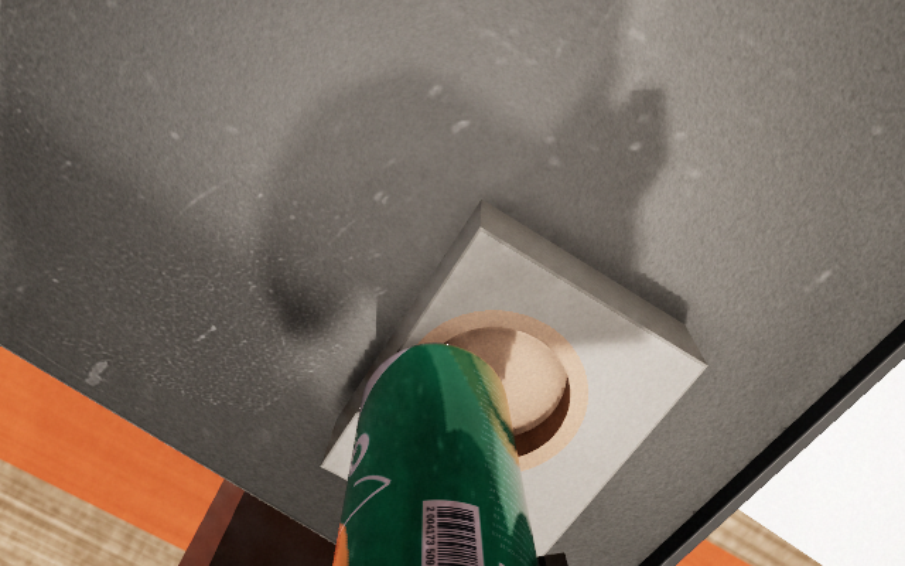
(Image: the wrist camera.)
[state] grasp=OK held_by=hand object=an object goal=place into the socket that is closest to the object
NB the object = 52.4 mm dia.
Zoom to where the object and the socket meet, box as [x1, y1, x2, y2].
[220, 156, 630, 566]
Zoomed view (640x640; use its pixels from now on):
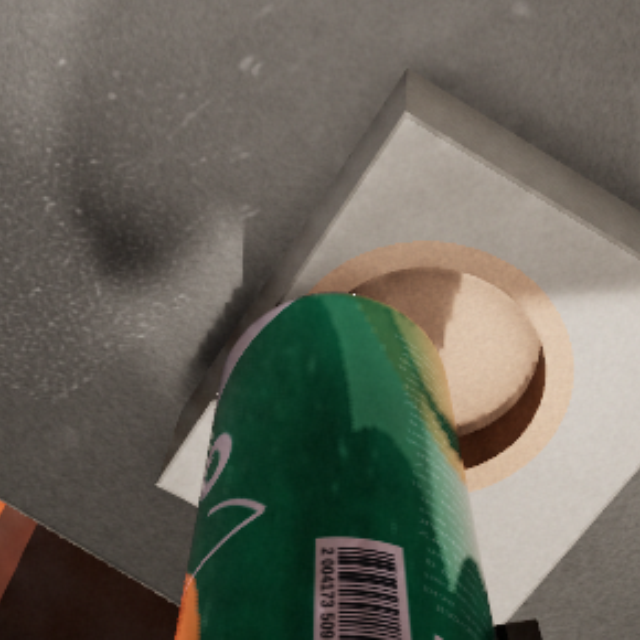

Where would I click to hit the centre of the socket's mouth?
[426, 375]

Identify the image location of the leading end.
[333, 379]

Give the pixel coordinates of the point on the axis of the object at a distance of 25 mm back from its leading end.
[334, 437]

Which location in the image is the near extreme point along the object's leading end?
[337, 288]

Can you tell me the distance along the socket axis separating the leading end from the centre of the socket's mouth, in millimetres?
2.8

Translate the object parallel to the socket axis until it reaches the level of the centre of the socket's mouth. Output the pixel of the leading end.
[334, 373]

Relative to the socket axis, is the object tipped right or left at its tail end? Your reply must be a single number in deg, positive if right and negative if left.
4.1

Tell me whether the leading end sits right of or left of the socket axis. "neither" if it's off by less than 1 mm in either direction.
left

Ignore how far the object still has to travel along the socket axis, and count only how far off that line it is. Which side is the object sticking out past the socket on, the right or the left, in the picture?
left

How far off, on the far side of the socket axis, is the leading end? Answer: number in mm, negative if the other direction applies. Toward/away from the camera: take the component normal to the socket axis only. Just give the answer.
1.1

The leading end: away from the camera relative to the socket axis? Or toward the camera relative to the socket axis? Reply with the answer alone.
away

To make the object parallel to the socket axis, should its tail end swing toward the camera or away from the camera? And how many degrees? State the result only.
1.4° away
